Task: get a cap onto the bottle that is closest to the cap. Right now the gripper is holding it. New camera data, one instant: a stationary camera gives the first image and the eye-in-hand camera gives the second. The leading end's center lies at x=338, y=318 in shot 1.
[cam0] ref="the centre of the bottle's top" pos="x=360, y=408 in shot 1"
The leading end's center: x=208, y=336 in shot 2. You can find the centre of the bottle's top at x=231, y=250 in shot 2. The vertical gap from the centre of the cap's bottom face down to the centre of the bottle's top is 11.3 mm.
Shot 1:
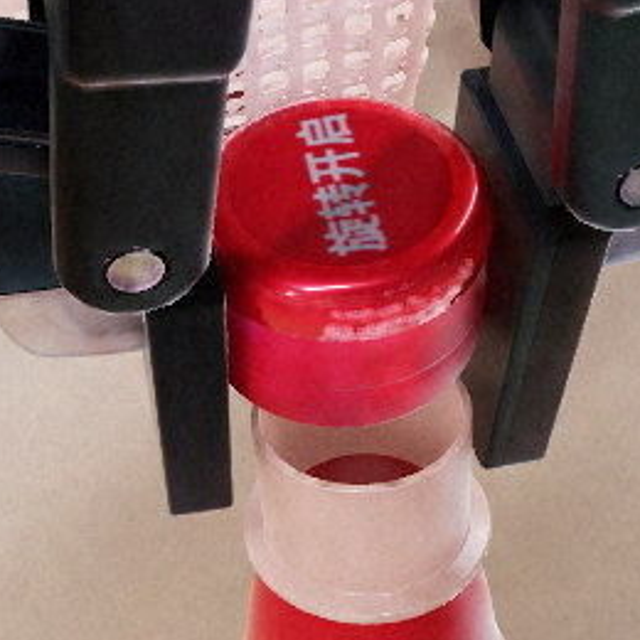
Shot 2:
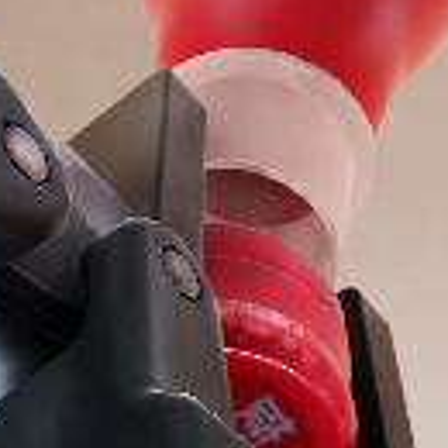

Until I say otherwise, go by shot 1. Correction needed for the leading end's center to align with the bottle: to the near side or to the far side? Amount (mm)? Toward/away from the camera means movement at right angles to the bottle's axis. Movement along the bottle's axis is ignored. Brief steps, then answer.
Shot 1: leading end at x=338, y=318, bottle at x=360, y=408
Shot 2: leading end at x=208, y=336, bottle at x=231, y=250
Let g be the gap along the axis, d the offset away from shot 1's camera, and s the offset to the right in shot 1
s ≈ -1.9 mm
In shot 1 it looks 9.3 mm out along the axis: 0.72 g + 0.69 d + 0.01 s = 9.3
In shot 2 it looks -0.2 mm across the axis (right is positive): -0.79 d - 0.61 s = -0.2
Solving: g = 11.3 mm, d = 1.7 mm
=> 1.7 mm to the near side
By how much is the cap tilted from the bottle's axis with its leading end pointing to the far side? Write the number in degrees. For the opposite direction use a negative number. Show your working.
If it were straight, the cap would be seen about 50° from end-on
It's seen about 39° from end-on
Its tail end leans 50 - 39 = 11° to the near side, so its leading end points to the far side
=> 11
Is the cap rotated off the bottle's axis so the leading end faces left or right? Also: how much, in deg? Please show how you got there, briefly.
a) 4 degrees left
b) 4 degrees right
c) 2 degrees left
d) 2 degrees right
Leading end at x=338, y=318
10 mm back along its center line: x=339, y=251
If it were straight, that would be at x=334, y=238
The difference has a component of 4.0 px right
At about 10.43 px/mm, that's 4.0 / 10.43 = 0.4 mm
Its tail end leans asin(0.4 / 10) = 2° that way, so its leading end points left
=> c
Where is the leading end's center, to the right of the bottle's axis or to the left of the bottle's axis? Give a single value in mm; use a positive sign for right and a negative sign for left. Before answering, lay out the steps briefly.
Leading end at x=338, y=318, bottle at x=360, y=408
Gap along the axis ≈ 11.3 mm
Pushed straight on, it lands at x=342, y=397
Its miss has a component of 17.4 px left
Scale that way ≈ 9.34 px/mm
Offset = 17.4 / 9.34 = 1.9 mm
=> -1.9
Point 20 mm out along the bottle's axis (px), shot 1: x=354, y=259
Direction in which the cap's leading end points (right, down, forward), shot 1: [0.09, 0.62, 0.78]
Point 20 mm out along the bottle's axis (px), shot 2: x=201, y=377
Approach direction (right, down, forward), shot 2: [0.12, -0.64, 0.76]
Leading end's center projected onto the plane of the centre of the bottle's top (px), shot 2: x=225, y=267
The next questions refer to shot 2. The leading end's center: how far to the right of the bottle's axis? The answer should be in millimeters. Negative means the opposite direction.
-0.2
